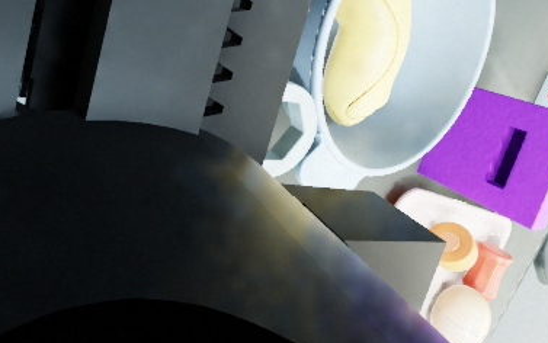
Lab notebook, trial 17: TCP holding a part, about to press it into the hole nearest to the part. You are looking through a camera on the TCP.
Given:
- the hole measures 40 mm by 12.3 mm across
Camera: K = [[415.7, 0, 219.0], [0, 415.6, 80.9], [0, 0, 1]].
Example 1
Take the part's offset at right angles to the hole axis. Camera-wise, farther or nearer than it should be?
Farther
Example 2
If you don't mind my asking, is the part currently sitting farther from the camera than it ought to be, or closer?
farther
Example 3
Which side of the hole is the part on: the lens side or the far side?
the far side
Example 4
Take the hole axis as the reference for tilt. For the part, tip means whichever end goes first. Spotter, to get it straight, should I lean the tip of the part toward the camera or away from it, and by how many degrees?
Away from the camera, 4°
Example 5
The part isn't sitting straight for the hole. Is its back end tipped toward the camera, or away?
Away
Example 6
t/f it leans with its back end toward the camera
false
